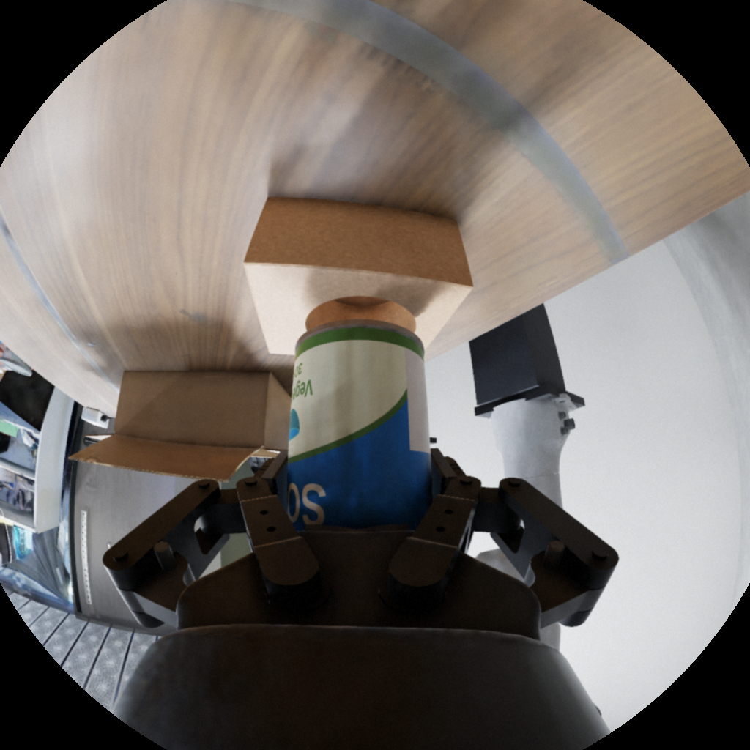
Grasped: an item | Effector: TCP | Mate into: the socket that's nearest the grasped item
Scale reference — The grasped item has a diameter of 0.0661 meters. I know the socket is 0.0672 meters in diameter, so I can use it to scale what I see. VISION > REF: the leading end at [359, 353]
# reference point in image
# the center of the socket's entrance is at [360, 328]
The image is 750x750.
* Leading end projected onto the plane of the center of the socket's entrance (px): [360, 312]
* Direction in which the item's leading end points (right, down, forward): [-0.01, -0.93, 0.37]
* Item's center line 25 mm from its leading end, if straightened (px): [358, 400]
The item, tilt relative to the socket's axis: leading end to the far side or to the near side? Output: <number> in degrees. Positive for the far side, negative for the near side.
+1
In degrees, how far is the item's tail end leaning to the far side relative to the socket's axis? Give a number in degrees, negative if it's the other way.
-1
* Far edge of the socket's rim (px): [360, 352]
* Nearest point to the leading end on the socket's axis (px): [360, 366]
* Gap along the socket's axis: 25.0 mm
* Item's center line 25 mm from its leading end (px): [359, 399]
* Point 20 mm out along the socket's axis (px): [360, 358]
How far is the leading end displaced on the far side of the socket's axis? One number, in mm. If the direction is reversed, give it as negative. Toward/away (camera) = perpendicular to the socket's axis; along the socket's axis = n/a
-18.2
